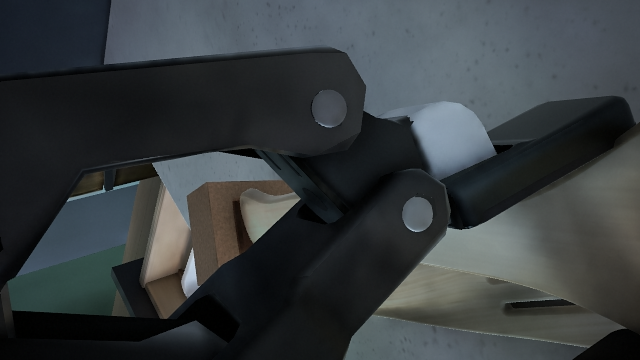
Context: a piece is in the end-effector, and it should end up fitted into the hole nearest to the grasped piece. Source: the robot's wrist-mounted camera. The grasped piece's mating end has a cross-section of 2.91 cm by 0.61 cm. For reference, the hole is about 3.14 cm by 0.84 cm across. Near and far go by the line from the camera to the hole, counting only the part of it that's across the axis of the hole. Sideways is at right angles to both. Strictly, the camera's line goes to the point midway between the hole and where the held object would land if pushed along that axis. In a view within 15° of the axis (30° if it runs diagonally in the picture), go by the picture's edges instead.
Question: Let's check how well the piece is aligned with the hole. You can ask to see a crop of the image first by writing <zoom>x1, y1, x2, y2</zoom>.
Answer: <zoom>210, 150, 340, 280</zoom>
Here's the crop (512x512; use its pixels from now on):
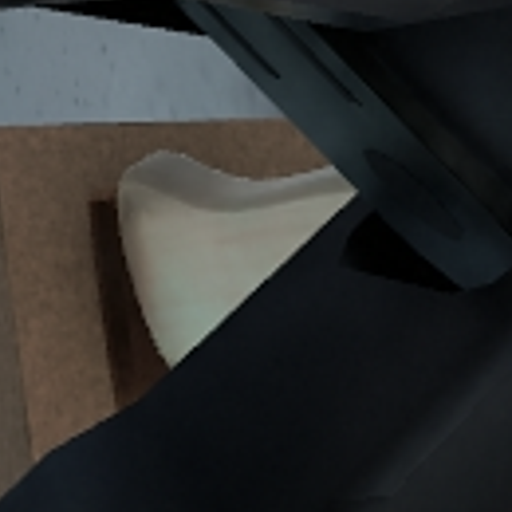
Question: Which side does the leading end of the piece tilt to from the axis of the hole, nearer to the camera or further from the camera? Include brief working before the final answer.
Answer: Leading end at (149, 270)
30 mm back along its center line: (235, 277)
If it were straight, that would be at (262, 213)
The difference has a component of 48.0 px nearer to the camera
At about 7.66 px/mm, that's 48.0 / 7.66 = 6.3 mm
Its back end leans asin(6.3 / 30) = 12° that way, so its leading end points further from the camera
Answer: Further
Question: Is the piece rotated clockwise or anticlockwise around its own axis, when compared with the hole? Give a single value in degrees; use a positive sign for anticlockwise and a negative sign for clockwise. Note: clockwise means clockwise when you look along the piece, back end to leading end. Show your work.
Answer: Across its leading end, its midline runs from (131, 211) to (167, 328)
Matched to the hole, that would run from (146, 208) to (152, 331)
So it's rolled about 15° anticlockwise
Answer: 15
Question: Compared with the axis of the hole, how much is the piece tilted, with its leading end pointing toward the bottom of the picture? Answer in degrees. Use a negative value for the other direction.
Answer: -10
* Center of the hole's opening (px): (130, 303)
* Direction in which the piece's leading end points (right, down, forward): [-0.42, 0.02, 0.91]
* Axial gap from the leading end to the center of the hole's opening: 6.4 mm
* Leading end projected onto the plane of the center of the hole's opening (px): (127, 281)
